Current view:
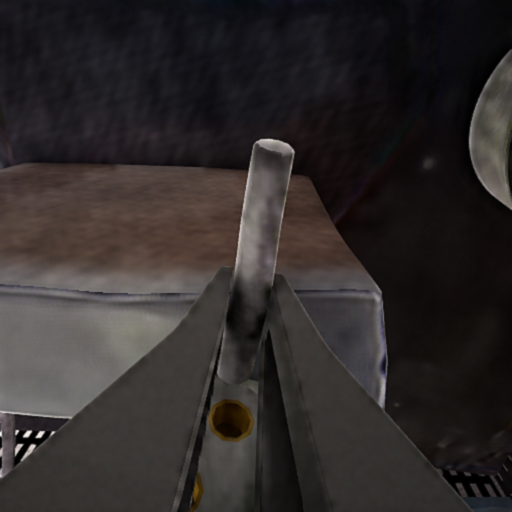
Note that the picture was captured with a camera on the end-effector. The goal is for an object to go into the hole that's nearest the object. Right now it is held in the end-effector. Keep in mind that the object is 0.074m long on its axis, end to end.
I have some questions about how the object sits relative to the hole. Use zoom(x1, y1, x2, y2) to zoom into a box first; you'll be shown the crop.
zoom(110, 210, 350, 450)
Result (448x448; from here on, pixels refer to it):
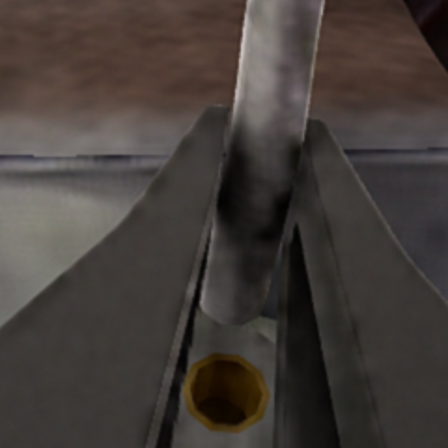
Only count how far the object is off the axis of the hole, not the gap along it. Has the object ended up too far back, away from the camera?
Yes
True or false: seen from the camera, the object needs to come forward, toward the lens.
True
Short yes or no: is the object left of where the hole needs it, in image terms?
Yes
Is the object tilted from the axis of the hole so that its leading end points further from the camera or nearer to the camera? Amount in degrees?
0 deg
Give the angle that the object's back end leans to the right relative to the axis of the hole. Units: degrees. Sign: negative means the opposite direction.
0
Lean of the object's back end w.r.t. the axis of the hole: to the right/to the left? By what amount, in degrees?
0 deg
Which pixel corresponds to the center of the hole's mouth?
[226, 391]
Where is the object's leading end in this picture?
[230, 299]
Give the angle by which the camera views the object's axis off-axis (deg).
35 deg
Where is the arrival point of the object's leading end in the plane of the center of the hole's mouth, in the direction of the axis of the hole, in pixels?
[220, 348]
